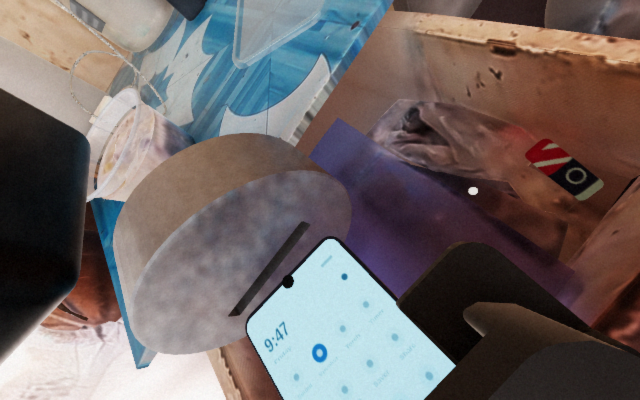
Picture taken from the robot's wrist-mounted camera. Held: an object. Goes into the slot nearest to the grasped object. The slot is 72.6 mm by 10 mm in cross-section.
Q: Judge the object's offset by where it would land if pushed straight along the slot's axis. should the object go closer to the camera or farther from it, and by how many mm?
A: farther from the camera, 2.2 mm

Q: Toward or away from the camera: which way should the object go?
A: Away from the camera

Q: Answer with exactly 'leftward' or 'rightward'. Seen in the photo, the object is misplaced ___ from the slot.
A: rightward

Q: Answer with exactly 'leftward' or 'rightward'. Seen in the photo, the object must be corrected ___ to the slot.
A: leftward

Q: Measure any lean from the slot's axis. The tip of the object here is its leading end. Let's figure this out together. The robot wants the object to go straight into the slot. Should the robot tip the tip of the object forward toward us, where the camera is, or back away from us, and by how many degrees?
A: Back away from us, 4.2 degrees.

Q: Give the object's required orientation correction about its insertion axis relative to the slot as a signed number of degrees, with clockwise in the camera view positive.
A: -8.0°

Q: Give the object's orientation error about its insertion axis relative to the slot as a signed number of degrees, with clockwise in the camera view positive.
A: 8.0°
